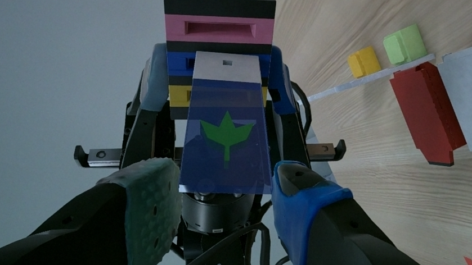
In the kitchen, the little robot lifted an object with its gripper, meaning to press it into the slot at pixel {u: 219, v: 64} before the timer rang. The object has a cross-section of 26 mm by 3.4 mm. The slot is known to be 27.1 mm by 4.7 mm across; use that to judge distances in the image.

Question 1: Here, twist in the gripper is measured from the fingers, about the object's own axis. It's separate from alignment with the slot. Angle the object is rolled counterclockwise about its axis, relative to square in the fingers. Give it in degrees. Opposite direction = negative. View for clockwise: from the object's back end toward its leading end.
-7
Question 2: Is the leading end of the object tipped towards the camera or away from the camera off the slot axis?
Towards
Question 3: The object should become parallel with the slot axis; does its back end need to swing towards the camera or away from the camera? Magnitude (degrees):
3 degrees towards
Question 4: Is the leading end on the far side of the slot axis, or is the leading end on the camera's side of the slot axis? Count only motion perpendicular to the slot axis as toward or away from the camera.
Camera's side
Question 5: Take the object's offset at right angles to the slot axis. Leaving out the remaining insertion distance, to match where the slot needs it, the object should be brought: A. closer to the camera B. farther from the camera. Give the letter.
B
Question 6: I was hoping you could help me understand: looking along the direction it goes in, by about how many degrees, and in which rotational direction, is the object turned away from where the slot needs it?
2° clockwise
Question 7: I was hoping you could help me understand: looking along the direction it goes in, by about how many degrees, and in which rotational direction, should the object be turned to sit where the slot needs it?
2° counterclockwise
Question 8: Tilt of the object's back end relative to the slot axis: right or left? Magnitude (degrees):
3 degrees left
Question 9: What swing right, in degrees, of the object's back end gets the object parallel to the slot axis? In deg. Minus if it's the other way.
3
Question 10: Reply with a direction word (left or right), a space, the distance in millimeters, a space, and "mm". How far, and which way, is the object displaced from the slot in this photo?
right 4 mm
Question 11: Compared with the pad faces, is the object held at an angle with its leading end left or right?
Left
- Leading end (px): (227, 56)
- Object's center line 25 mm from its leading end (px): (227, 88)
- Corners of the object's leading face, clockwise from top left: (196, 50), (258, 55), (257, 62), (196, 57)
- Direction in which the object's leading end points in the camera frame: [-0.09, -0.62, 0.78]
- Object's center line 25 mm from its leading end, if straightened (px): (230, 85)
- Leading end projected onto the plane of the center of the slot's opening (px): (227, 55)
